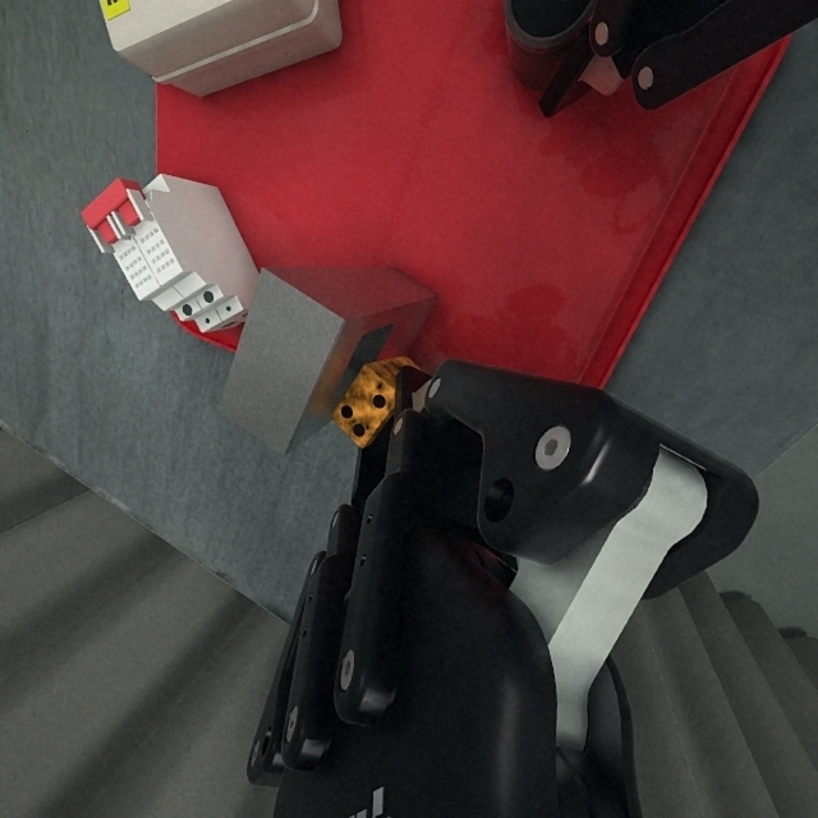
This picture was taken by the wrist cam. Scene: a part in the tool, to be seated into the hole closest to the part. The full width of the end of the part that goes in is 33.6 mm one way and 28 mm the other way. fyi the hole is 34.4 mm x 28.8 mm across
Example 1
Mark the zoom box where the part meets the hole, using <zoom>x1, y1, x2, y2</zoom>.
<zoom>290, 290, 480, 480</zoom>
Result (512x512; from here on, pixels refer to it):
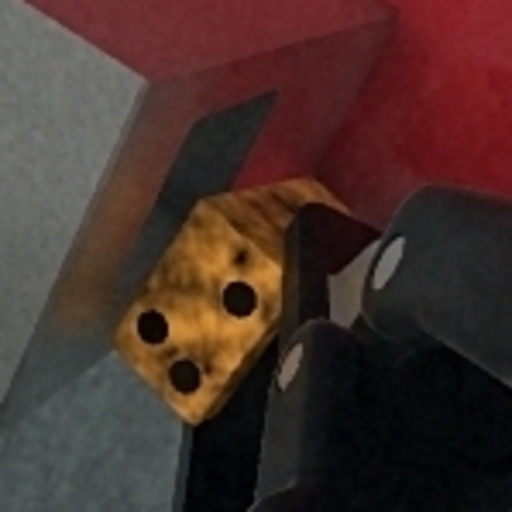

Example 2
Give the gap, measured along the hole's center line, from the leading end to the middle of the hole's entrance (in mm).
5.7 mm

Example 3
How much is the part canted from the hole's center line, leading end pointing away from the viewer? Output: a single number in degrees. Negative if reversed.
+7

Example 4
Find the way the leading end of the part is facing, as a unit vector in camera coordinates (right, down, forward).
[-0.71, -0.67, 0.20]

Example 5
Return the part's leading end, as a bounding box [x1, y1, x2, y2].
[104, 172, 310, 343]

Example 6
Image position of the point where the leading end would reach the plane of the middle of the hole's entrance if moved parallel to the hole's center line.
(181, 233)

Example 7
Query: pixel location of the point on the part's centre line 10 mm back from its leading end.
(258, 297)

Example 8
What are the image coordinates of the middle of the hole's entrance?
(201, 186)

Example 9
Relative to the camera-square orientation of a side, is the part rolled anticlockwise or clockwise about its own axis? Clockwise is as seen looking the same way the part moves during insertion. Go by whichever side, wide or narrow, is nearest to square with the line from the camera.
Anticlockwise

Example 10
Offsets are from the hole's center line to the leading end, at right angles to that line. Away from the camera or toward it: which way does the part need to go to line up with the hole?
toward

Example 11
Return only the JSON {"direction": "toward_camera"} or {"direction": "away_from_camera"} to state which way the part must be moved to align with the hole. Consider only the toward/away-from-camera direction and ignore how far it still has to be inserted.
{"direction": "toward_camera"}

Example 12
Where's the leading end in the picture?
(212, 253)

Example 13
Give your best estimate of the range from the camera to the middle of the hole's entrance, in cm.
15.2 cm

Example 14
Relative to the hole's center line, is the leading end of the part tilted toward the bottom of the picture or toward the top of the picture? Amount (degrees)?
Up, 10°

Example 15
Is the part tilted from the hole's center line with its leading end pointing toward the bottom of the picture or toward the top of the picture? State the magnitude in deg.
Up, 10°
